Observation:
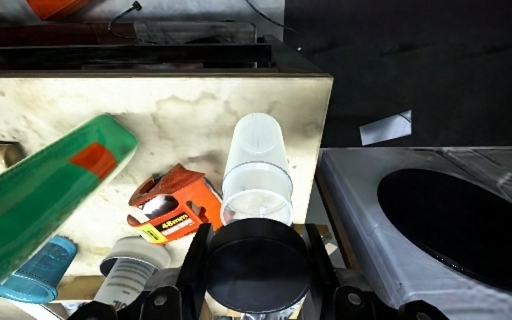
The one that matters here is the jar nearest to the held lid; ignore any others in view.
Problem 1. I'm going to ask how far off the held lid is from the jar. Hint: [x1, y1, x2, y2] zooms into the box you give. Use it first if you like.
[200, 160, 360, 320]
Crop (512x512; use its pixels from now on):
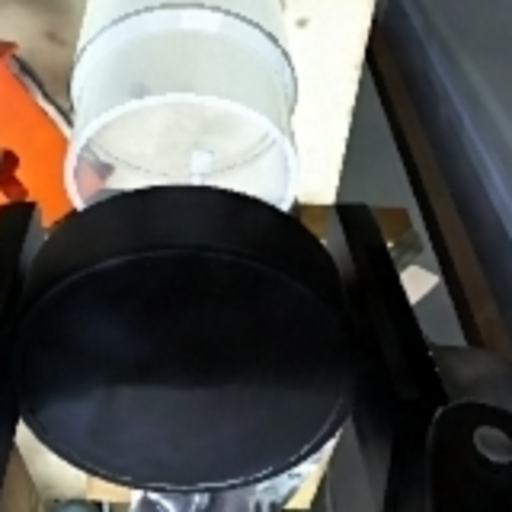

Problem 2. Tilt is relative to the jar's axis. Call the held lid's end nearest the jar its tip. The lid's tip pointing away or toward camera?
away

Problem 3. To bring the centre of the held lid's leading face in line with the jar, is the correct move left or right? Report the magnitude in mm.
Left, 0.4 mm

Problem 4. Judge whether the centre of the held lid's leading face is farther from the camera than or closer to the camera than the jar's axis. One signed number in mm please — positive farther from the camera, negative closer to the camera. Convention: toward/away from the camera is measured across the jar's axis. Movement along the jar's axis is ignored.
9.5

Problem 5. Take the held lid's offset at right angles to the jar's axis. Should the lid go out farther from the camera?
No

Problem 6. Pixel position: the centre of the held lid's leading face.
(183, 313)

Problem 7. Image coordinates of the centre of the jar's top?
(181, 181)

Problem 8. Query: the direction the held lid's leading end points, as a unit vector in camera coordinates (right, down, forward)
[0.01, -0.38, 0.92]

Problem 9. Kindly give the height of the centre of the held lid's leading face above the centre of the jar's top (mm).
18.3 mm

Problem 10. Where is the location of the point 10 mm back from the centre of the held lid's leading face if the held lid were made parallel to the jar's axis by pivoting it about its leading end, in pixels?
(182, 379)

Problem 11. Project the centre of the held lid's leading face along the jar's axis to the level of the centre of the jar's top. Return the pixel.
(184, 217)
